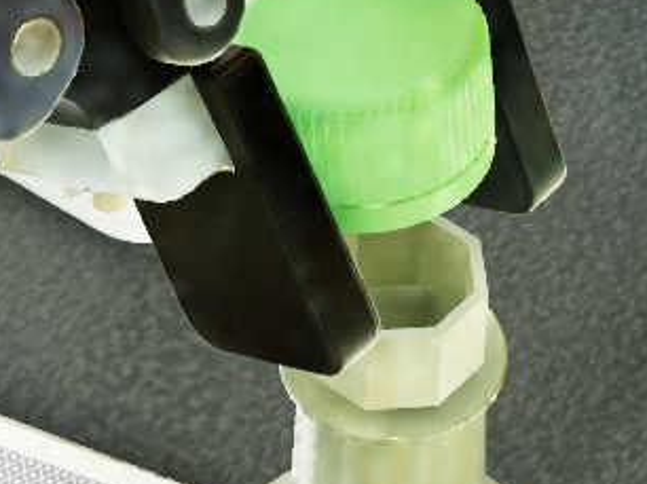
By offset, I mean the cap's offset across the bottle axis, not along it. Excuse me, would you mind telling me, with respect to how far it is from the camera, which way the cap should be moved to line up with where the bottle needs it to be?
Farther from the camera
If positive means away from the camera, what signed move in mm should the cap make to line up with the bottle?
+7.4 mm
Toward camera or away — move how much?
7.4 mm away from the camera.
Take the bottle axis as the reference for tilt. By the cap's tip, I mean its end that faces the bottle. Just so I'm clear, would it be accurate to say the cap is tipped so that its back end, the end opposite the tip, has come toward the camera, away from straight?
No
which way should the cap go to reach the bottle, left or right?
right
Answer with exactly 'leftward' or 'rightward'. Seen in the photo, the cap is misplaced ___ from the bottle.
leftward
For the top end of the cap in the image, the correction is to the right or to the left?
right
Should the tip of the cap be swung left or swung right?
It should be swung left.
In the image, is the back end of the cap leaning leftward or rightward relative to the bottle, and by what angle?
Leftward, 5.3°
